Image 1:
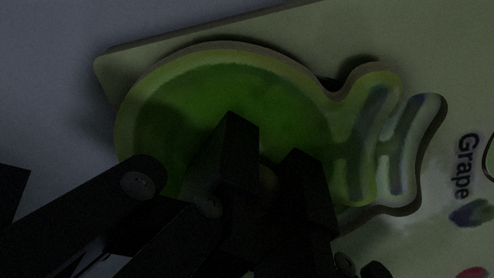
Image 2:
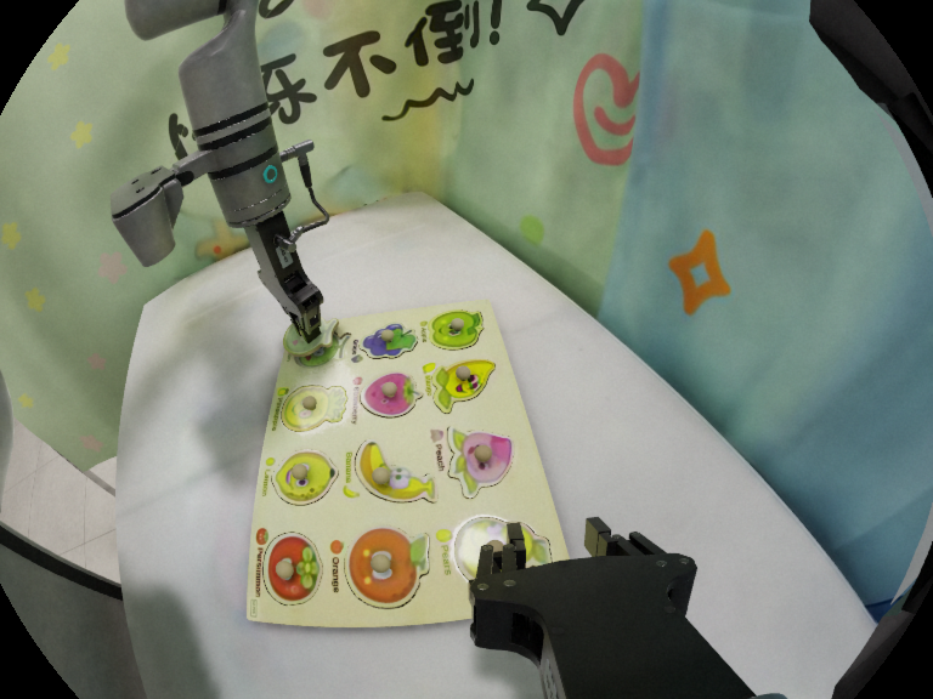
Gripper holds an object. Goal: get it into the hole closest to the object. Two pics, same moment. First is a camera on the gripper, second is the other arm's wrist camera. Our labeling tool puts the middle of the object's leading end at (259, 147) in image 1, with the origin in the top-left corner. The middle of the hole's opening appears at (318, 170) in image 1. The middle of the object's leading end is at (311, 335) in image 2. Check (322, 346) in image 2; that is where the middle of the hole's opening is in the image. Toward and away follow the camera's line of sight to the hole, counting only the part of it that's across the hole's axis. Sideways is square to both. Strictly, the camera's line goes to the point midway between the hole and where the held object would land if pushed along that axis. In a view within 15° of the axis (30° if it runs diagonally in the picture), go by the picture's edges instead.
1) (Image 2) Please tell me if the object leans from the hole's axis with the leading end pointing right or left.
right
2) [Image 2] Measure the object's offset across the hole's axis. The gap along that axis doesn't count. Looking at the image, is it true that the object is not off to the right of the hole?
Yes
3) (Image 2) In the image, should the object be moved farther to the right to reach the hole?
Yes
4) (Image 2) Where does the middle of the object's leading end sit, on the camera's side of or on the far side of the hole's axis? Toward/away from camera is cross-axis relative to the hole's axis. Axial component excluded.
far side
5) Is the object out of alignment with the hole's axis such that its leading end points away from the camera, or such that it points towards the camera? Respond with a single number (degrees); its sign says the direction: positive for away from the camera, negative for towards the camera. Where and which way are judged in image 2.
+5
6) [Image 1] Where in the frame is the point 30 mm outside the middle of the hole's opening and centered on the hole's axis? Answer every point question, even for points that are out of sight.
(340, 270)
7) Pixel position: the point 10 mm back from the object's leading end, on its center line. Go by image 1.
(259, 178)
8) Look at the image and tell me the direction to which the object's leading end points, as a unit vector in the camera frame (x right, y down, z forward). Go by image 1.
[0.02, -0.61, 0.79]
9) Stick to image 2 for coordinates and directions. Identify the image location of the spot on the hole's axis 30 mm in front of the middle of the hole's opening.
(313, 324)
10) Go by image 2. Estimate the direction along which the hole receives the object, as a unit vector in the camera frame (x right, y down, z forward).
[0.03, 0.70, 0.72]
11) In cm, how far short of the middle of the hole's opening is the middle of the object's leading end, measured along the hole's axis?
0.59 cm
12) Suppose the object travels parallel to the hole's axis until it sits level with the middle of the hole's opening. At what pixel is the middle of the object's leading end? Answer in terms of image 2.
(313, 339)
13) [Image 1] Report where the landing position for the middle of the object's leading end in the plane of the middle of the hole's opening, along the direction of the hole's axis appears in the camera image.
(259, 133)
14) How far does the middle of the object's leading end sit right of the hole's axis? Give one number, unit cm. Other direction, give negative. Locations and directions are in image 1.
-1.35
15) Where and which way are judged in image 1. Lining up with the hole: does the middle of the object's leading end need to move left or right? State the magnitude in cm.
1.35 cm right
